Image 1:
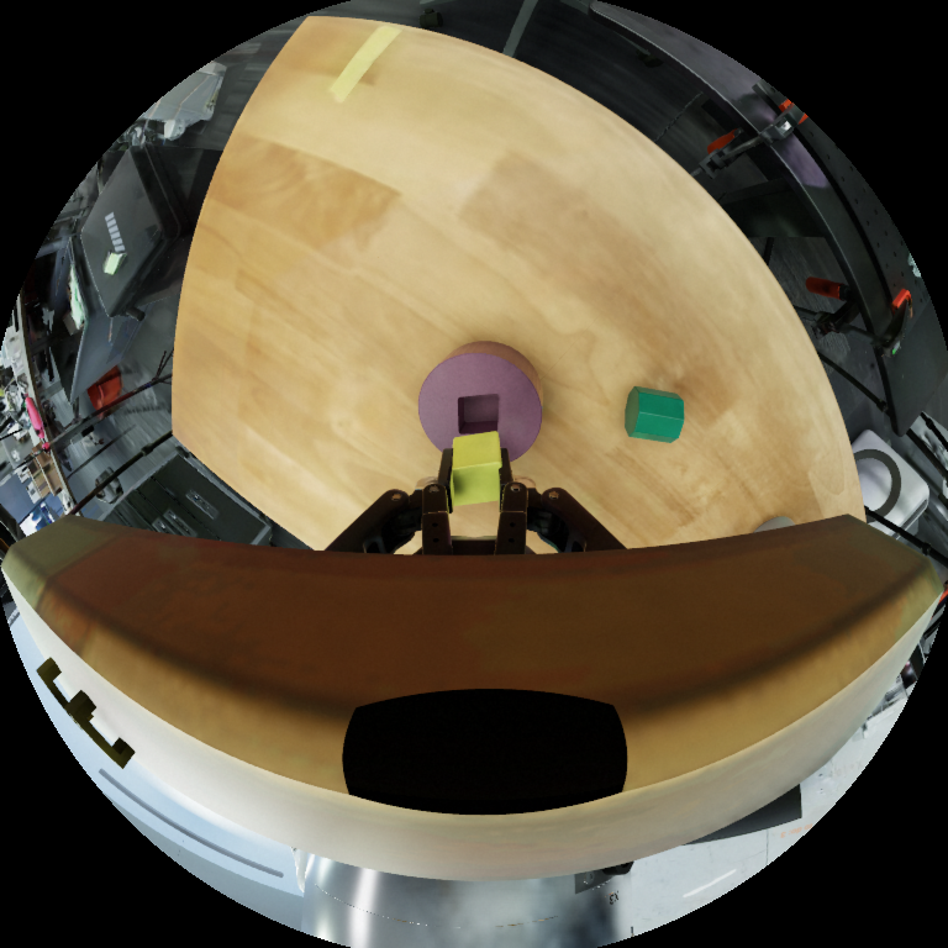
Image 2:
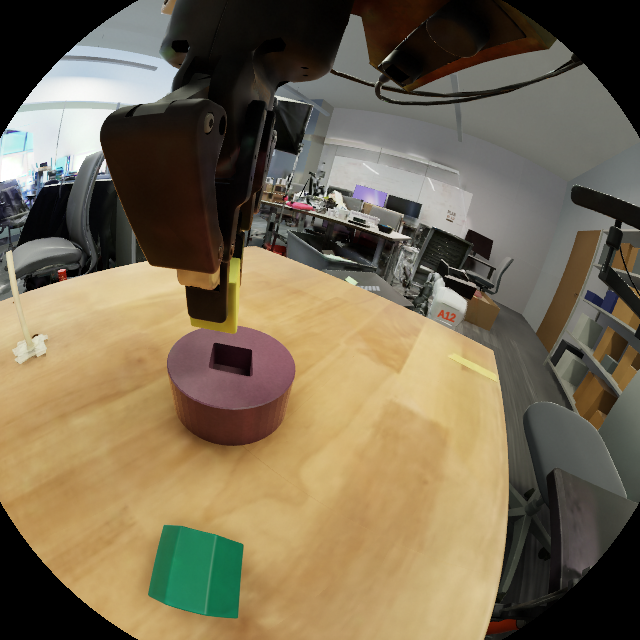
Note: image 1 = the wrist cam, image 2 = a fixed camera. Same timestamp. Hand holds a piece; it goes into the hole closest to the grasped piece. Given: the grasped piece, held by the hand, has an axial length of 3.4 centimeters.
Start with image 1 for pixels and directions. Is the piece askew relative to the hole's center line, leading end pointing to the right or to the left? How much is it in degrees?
left, 10°
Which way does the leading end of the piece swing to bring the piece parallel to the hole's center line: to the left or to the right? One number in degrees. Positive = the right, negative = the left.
10
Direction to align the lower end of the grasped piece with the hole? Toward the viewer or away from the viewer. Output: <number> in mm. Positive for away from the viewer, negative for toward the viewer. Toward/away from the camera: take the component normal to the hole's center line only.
-8.7
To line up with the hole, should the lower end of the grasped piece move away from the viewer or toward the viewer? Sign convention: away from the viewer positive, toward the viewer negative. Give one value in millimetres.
-8.7
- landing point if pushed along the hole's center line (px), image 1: (484, 428)
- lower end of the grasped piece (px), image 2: (216, 315)
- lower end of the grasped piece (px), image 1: (475, 452)
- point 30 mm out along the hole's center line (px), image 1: (469, 433)
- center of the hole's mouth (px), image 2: (231, 358)
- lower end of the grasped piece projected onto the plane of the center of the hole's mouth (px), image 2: (215, 359)
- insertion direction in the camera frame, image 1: [0.19, -0.56, 0.81]
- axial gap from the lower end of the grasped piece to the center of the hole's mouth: 34.8 mm
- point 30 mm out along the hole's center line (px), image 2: (233, 321)
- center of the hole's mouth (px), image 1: (478, 414)
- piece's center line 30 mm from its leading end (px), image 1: (475, 480)
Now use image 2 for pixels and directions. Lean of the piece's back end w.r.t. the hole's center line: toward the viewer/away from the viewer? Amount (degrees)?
toward, 10°
